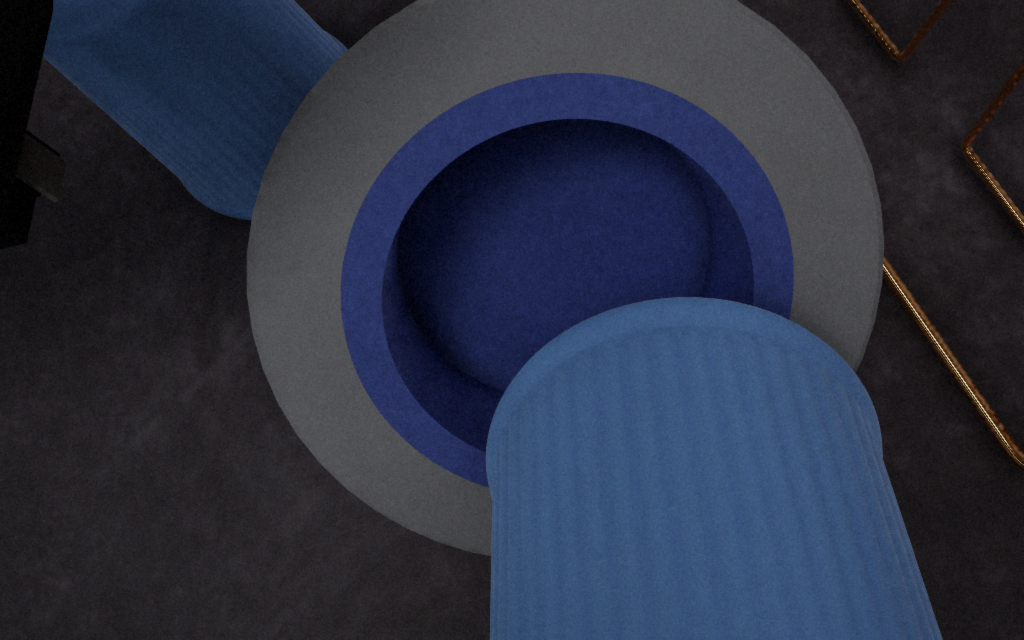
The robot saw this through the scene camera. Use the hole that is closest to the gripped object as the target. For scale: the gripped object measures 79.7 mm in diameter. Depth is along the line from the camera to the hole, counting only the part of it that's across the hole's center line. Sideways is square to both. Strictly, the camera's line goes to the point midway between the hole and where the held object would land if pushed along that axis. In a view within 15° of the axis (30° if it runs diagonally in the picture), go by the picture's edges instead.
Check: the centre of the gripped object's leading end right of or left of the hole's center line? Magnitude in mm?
right, 9.9 mm
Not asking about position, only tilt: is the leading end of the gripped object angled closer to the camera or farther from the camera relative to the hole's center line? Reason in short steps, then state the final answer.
If it were straight, the gripped object would be seen about 36° from end-on
It's seen about 38° from end-on
Its back end leans 38 - 36 = 2° farther from the camera, so its leading end points closer to the camera
Final answer: closer
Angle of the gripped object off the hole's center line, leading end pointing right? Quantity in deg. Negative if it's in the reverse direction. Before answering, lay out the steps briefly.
Leading end at x=676, y=467
30 mm back along its center line: x=692, y=574
If it were straight, that would be at x=717, y=564
The difference has a component of 27.3 px left
At about 5.82 px/mm, that's 27.3 / 5.82 = 4.7 mm
Its back end leans asin(4.7 / 30) = 9° that way, so its leading end points right
Final answer: +9
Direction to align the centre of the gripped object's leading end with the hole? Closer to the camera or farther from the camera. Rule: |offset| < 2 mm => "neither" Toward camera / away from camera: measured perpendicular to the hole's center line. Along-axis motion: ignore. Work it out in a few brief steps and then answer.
Leading end at x=676, y=467, hole at x=568, y=308
Gap along the axis ≈ 22.2 mm
Pushed straight in, it lands at x=654, y=414
Its miss has a component of 128.2 px farther from the camera
Scale that way ≈ 3.92 px/mm
Offset = 128.2 / 3.92 = 32.7 mm
Final answer: closer
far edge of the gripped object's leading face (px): x=724, y=601
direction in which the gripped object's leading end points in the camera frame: [0.10, -0.46, 0.88]
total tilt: 9°
